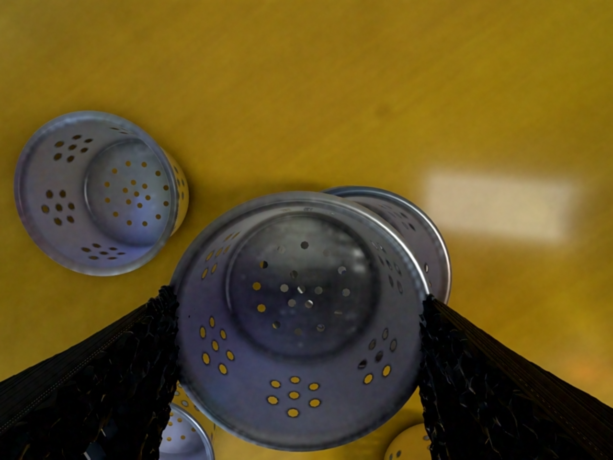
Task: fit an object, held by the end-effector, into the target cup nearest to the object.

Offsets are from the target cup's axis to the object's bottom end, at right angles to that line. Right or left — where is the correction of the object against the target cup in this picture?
Right

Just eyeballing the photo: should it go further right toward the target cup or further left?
It should go further right.

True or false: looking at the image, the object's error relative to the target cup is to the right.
False
